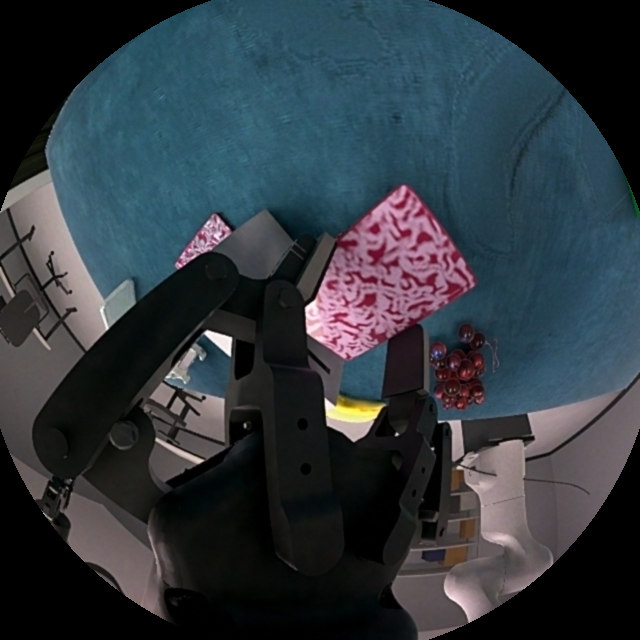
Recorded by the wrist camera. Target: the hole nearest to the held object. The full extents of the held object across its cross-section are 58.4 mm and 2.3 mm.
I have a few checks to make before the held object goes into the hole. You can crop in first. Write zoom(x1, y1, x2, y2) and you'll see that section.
zoom(170, 190, 500, 520)
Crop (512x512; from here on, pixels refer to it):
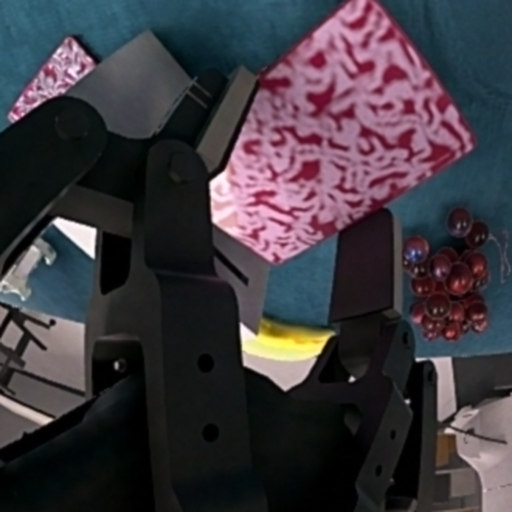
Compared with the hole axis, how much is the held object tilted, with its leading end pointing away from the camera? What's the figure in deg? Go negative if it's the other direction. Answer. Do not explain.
6.2
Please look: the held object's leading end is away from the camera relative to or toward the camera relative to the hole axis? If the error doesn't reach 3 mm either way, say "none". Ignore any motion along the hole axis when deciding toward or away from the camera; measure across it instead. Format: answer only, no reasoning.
none
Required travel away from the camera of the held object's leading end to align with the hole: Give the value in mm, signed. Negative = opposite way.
-0.3
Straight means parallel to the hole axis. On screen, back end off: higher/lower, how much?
Higher, 10.2°
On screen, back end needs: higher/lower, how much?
Lower, 10.2°
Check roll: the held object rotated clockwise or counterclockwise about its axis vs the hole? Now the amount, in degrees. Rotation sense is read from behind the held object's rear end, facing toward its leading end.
1.3° counterclockwise
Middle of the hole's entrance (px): (196, 232)
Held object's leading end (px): (220, 225)
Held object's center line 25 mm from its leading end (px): (268, 191)
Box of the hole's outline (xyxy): [140, 176, 241, 279]
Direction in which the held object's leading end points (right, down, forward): [-0.64, 0.48, 0.59]
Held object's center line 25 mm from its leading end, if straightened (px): (277, 201)
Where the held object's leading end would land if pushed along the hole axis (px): (197, 234)
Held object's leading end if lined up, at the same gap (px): (219, 223)
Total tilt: 11.9°
